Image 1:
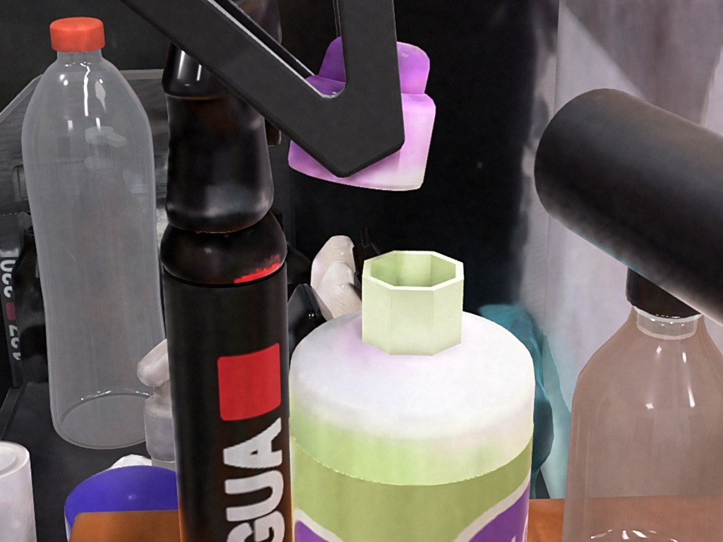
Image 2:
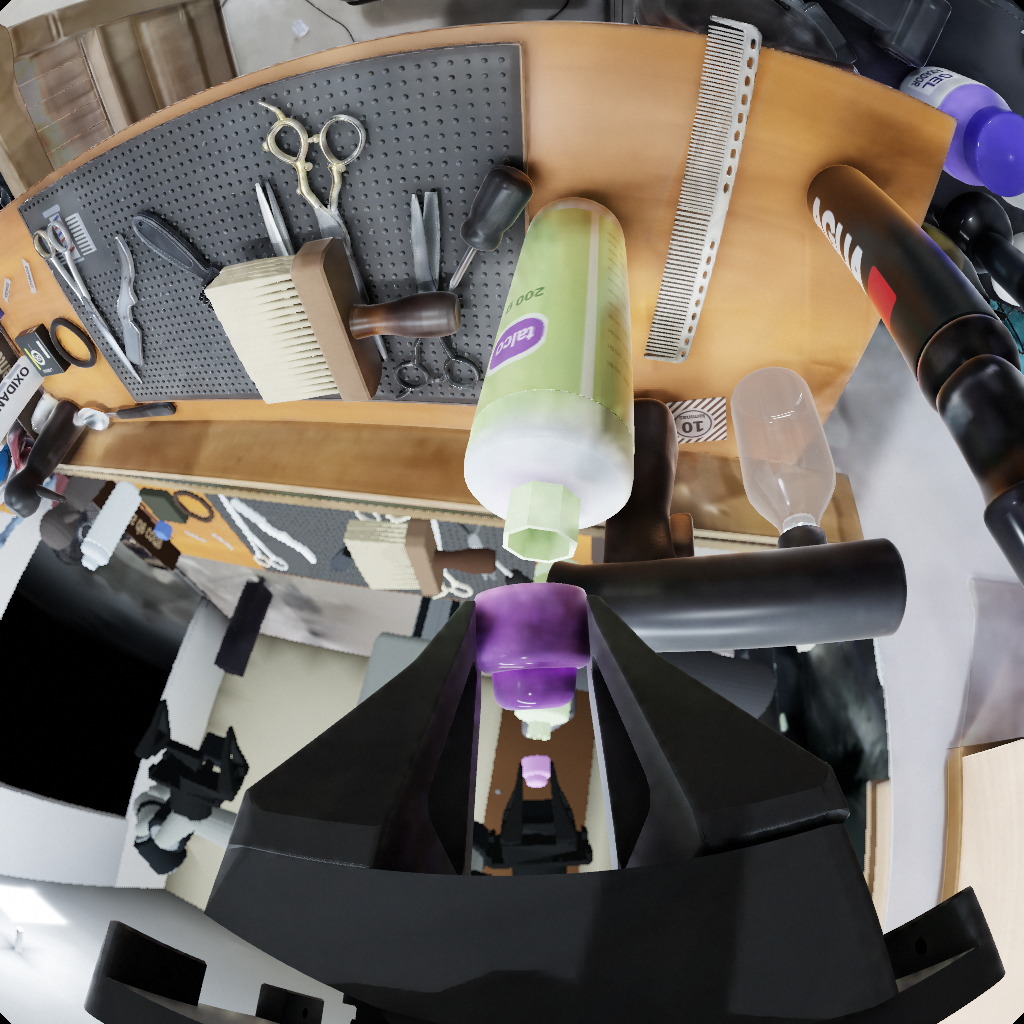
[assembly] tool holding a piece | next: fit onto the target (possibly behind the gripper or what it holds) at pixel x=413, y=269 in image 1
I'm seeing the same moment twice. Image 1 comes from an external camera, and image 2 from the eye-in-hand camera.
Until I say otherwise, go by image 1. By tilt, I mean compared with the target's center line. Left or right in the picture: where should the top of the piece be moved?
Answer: Left
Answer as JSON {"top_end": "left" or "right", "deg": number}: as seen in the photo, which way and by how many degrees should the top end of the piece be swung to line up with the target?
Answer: {"top_end": "left", "deg": 10}
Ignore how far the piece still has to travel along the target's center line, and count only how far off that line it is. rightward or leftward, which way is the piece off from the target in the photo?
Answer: leftward
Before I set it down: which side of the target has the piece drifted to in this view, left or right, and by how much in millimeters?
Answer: Left, 12.1 millimeters
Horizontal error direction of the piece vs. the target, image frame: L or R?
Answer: L
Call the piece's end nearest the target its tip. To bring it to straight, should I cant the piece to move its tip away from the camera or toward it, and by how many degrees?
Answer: Tip away from the camera, 11°
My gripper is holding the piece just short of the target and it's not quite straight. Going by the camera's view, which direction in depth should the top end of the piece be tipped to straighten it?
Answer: Toward the camera
